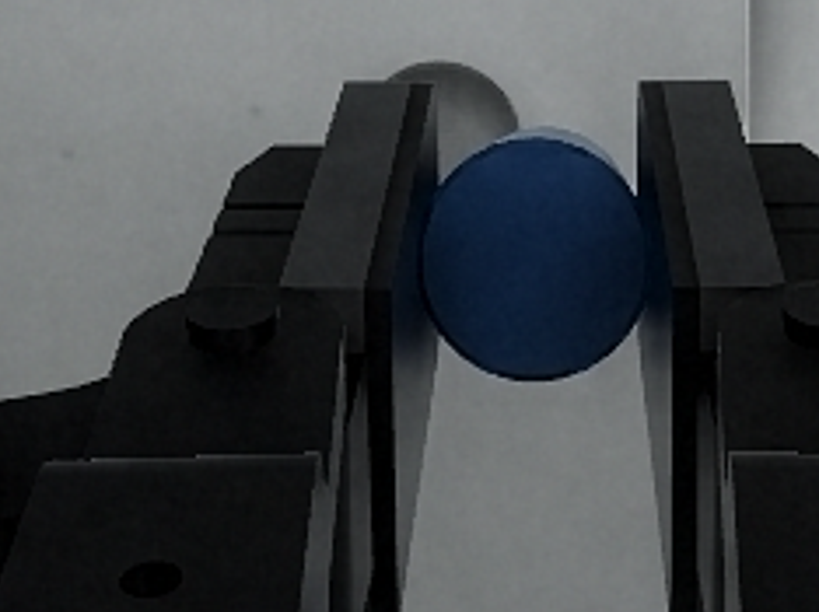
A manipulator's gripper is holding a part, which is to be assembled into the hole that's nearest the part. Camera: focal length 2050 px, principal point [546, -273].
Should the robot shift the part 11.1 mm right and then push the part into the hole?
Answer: Not yet. That move goes the wrong way. Swing the part's back end 13° down in the image, pivoting on its leading end. Shift the part 11.1 mm left. Then slide it straight in.

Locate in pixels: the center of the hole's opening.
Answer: [438, 142]

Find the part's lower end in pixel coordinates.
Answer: [544, 216]

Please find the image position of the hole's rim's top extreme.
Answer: [438, 61]

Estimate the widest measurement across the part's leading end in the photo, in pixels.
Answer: 180

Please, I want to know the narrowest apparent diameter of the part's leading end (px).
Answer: 175

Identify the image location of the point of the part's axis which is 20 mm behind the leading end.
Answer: [541, 230]

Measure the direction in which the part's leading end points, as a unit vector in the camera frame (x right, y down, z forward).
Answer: [0.01, 0.18, 0.98]

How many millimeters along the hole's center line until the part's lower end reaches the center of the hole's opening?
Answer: Hard to tell when looking along the axis: roughly 6 to 29 mm. A look from the side would help.

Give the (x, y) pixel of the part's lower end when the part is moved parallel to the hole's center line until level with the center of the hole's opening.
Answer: [546, 146]

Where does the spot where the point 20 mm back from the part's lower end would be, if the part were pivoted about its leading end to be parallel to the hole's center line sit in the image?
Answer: [543, 288]
